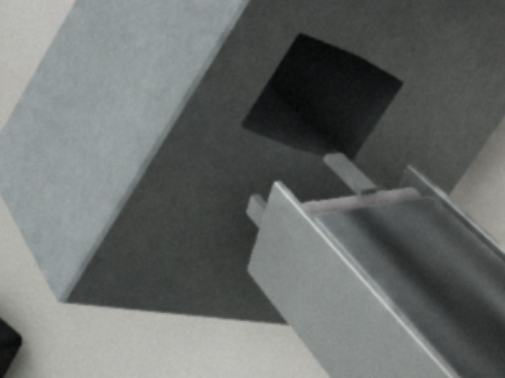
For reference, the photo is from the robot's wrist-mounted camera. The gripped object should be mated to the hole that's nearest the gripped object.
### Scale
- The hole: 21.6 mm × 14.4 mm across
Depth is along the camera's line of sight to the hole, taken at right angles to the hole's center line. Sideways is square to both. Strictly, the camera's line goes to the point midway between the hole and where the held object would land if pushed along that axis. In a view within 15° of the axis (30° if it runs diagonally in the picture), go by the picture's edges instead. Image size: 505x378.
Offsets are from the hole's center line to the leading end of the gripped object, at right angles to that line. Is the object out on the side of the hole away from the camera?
No
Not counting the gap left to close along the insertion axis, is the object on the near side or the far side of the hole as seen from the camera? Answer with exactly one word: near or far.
near
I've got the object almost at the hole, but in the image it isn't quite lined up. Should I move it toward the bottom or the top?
top
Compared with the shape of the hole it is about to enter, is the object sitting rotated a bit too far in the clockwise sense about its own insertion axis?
No
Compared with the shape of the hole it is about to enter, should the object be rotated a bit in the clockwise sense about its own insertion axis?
Yes
